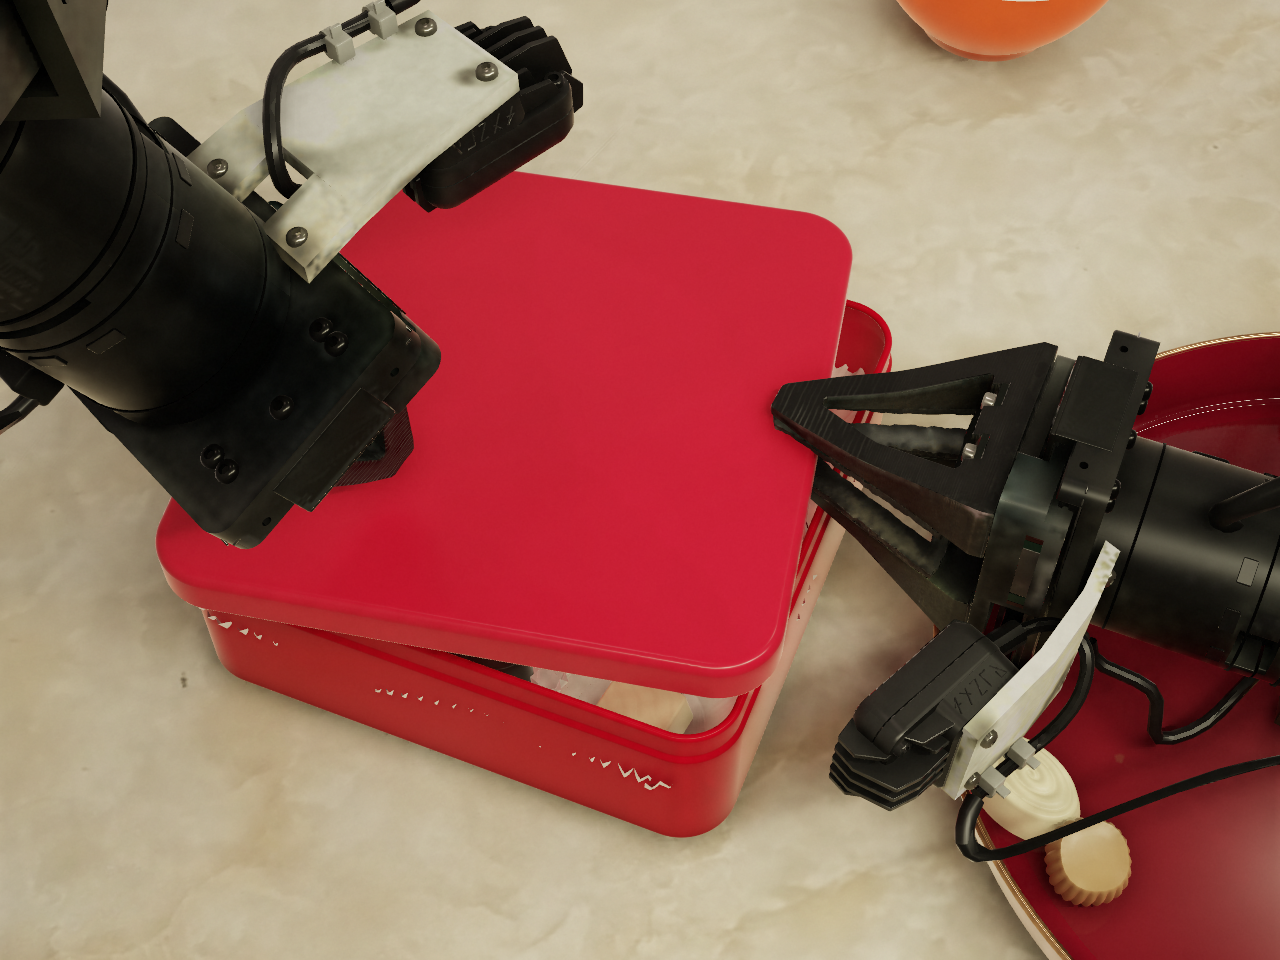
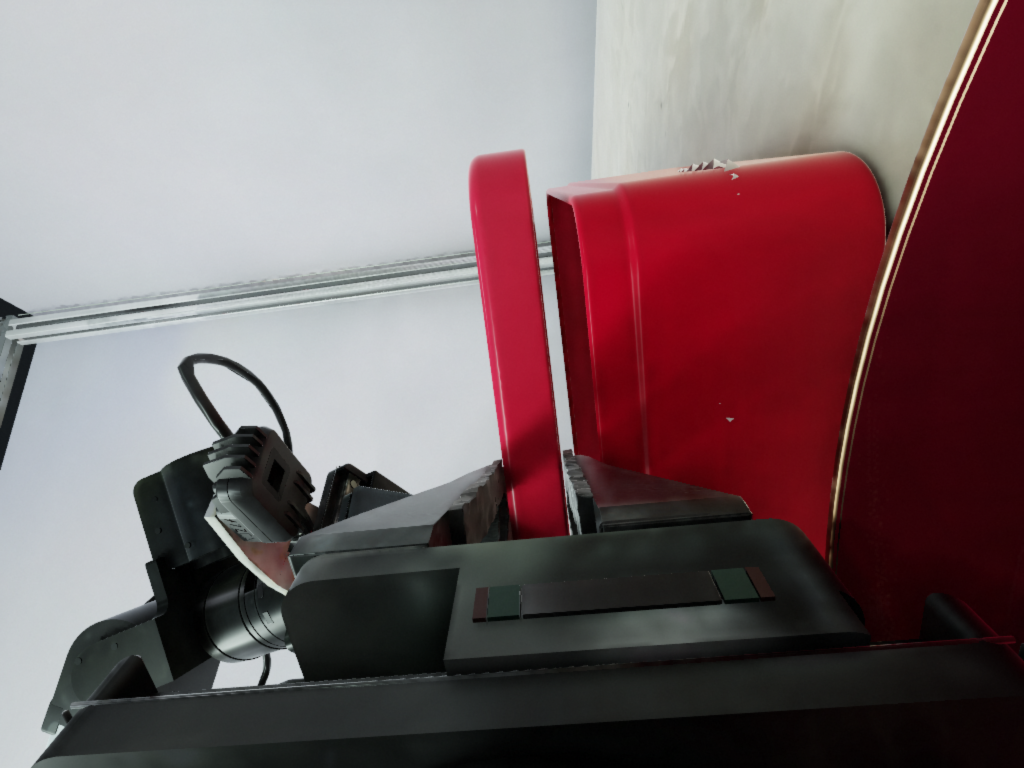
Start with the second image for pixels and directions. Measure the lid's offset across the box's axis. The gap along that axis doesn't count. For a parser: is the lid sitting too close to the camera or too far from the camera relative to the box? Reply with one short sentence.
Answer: It is too far from the camera.

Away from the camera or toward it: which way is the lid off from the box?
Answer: away

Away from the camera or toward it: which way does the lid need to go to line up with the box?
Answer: toward

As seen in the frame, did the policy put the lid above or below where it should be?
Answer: Above

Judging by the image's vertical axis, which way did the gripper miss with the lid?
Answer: Up
